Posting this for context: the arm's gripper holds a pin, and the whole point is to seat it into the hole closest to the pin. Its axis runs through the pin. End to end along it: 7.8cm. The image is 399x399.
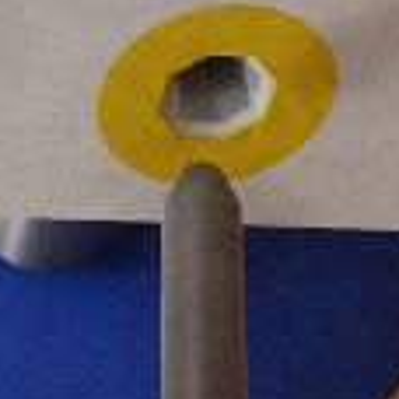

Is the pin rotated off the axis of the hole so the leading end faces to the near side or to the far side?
Near side
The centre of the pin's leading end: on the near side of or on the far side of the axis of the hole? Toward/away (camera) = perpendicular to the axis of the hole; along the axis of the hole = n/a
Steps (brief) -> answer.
Leading end at x=201, y=172, hole at x=218, y=98
Gap along the axis ≈ 8.7 mm
Pushed straight in, it lands at x=186, y=114
Its miss has a component of 6.2 px to the far side
Scale that way ≈ 6.73 px/mm
Offset = 6.2 / 6.73 = 0.9 mm
Answer: Far side
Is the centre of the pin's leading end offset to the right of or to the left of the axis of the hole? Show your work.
Leading end at x=201, y=172, hole at x=218, y=98
Gap along the axis ≈ 8.7 mm
Pushed straight in, it lands at x=186, y=114
Its miss has a component of 35.0 px left
Scale that way ≈ 9.46 px/mm
Offset = 35.0 / 9.46 = 3.7 mm
Answer: Left
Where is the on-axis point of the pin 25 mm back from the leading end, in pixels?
x=204, y=374
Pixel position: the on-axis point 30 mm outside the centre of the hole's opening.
x=279, y=312
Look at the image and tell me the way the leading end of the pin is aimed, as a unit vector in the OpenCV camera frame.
[-0.02, -0.80, 0.60]
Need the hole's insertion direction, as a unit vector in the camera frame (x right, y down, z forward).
[-0.20, -0.74, 0.64]
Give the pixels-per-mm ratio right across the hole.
9.5
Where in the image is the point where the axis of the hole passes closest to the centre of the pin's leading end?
x=234, y=156
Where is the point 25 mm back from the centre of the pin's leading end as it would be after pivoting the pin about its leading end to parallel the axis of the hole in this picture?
x=251, y=359
